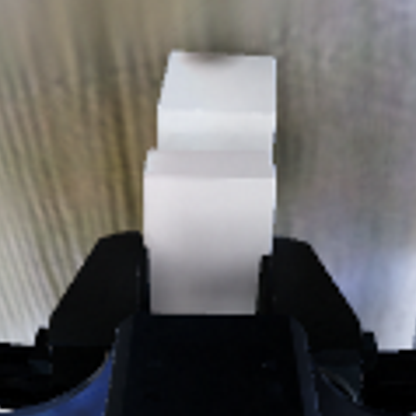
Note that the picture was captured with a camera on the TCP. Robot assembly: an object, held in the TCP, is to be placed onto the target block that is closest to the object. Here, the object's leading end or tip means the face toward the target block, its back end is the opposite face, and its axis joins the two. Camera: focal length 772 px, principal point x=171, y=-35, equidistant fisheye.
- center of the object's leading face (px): x=206, y=253
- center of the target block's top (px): x=212, y=201
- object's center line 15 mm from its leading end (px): x=206, y=287
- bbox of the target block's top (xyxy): [157, 108, 276, 278]
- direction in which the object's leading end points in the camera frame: [0.04, -0.21, 0.98]
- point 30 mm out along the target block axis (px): x=203, y=282
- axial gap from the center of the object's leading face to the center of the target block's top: 19.8 mm
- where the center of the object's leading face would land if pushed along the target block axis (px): x=211, y=201
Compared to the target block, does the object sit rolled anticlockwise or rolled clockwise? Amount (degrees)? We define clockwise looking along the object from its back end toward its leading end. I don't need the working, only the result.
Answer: anticlockwise, 2°
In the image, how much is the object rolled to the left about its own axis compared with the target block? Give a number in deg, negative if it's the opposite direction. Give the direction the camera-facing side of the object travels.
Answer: 2
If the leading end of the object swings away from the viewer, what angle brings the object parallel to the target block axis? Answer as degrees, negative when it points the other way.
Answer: -12
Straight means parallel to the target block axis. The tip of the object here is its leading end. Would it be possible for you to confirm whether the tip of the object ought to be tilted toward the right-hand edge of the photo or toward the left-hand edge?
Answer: It ought to be tilted toward the right-hand edge.
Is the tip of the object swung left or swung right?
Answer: It's swung left.
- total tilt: 13°
